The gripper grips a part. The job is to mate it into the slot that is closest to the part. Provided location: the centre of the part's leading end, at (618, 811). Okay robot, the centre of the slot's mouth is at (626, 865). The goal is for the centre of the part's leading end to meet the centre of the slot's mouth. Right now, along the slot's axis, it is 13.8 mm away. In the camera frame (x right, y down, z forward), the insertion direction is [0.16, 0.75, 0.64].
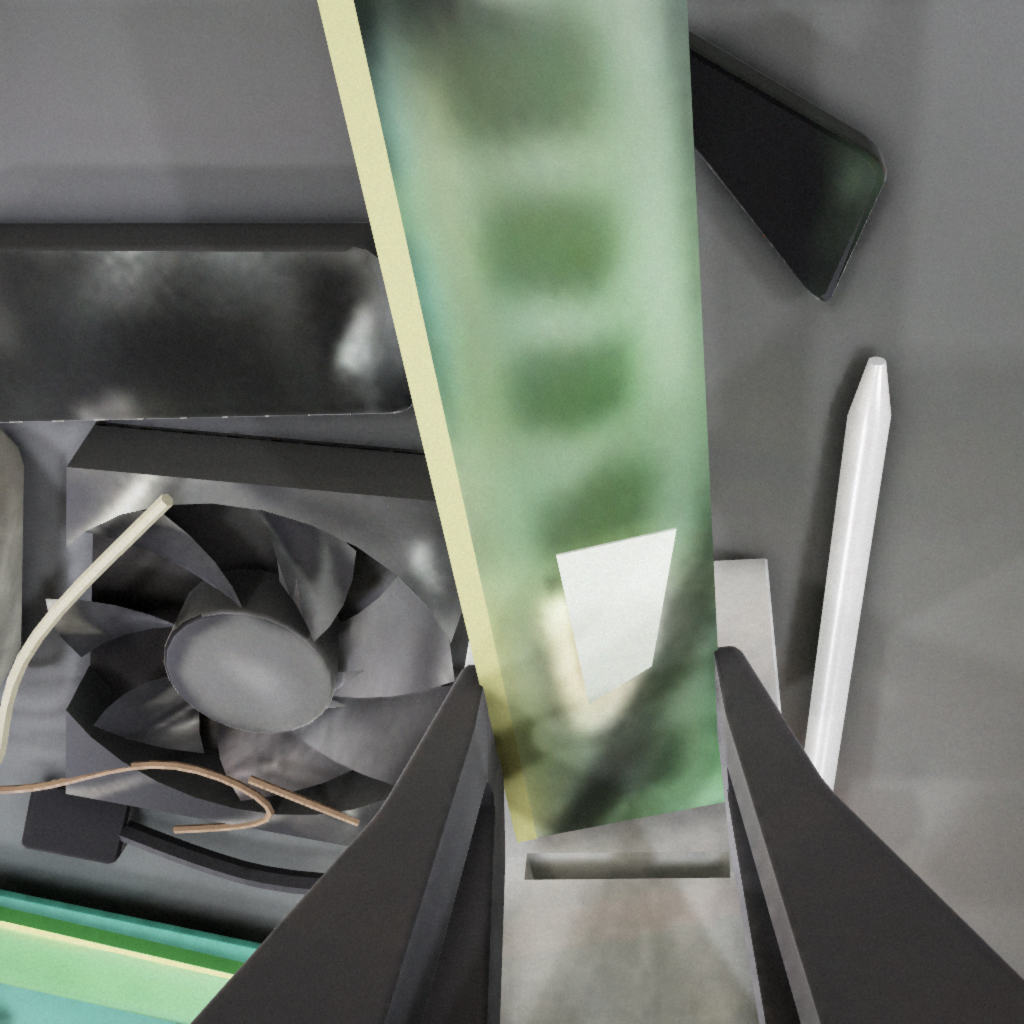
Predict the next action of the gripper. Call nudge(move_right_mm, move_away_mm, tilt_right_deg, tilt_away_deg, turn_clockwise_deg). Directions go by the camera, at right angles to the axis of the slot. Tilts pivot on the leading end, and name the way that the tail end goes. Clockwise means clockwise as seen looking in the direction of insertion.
nudge(-0.2, 0.0, -1, 0, 13)
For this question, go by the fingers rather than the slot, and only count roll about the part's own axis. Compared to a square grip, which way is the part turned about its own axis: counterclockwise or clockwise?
counterclockwise
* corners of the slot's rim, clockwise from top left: (526, 853), (729, 851), (730, 878), (524, 879)
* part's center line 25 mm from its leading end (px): (602, 695)
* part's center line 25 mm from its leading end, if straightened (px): (599, 696)
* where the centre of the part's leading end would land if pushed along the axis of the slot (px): (627, 865)
